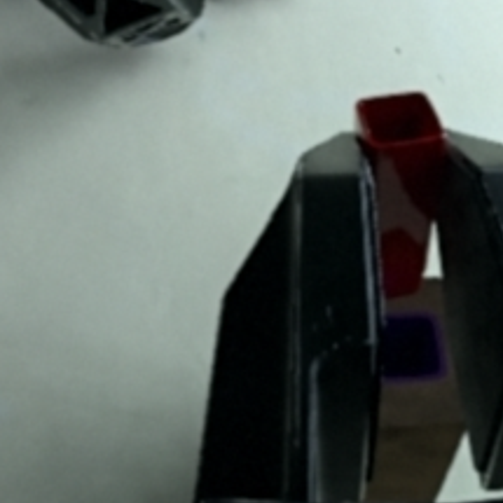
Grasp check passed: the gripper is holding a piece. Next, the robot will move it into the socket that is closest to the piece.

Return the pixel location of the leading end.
(386, 277)

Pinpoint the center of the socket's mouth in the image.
(401, 346)

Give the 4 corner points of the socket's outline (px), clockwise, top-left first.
(360, 318), (432, 315), (443, 374), (367, 378)

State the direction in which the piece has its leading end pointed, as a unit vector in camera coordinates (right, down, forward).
[0.06, 0.80, 0.60]

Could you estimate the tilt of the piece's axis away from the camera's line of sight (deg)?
38°

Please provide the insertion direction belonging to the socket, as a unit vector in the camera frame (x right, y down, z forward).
[0.01, 0.83, 0.55]

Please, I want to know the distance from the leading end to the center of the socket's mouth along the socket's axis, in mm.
7 mm

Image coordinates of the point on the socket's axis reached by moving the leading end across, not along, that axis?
(405, 322)

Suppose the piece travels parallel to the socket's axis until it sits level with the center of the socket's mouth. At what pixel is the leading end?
(383, 302)

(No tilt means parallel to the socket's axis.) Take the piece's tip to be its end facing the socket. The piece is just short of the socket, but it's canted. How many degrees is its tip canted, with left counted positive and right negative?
-2°

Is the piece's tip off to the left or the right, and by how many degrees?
The right, 2°

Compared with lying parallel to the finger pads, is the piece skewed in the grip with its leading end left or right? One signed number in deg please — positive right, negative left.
0

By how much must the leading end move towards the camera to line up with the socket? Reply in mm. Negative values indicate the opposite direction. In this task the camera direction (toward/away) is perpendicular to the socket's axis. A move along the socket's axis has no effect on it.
9

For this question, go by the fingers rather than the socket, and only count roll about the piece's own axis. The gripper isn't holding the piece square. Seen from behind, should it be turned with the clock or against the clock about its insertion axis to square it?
It should be turned with the clock.

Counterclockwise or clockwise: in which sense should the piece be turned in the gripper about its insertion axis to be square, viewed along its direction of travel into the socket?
Clockwise

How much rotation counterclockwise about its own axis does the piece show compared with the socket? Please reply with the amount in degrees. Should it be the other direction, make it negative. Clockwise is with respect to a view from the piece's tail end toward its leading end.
7

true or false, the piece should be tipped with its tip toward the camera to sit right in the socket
true

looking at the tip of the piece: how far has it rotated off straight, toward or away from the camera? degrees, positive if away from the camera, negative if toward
+4°
